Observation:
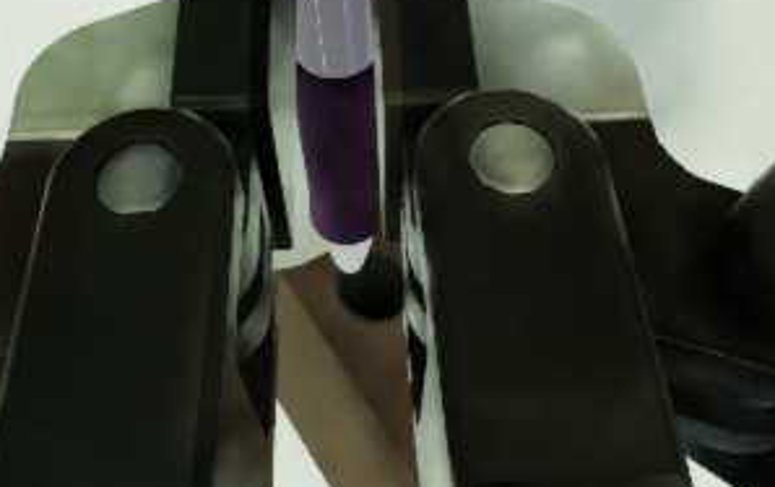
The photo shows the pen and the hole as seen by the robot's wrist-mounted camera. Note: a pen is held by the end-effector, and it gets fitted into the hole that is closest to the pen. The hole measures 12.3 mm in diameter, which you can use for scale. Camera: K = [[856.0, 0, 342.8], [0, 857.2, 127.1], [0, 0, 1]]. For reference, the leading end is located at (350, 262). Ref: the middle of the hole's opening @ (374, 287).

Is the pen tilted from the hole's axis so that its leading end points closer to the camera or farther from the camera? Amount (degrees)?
farther, 3.6°
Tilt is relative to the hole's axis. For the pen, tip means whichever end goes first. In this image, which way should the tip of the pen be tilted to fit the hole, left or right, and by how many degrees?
Left, 8.6 degrees
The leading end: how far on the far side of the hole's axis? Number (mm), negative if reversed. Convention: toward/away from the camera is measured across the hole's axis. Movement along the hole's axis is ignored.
+1.7
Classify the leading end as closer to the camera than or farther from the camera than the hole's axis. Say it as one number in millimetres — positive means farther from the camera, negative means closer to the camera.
+1.7
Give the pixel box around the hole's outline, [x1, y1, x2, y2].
[339, 256, 410, 320]
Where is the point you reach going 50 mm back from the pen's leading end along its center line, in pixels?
(337, 64)
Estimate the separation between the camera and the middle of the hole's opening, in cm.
15.0 cm
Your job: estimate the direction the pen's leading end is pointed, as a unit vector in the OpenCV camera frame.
[0.04, 0.62, 0.79]
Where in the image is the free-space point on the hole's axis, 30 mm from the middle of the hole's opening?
(406, 186)
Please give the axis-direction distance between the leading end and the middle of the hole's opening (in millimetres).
2.8 mm
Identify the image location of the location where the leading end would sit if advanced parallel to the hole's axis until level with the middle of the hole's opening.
(348, 270)
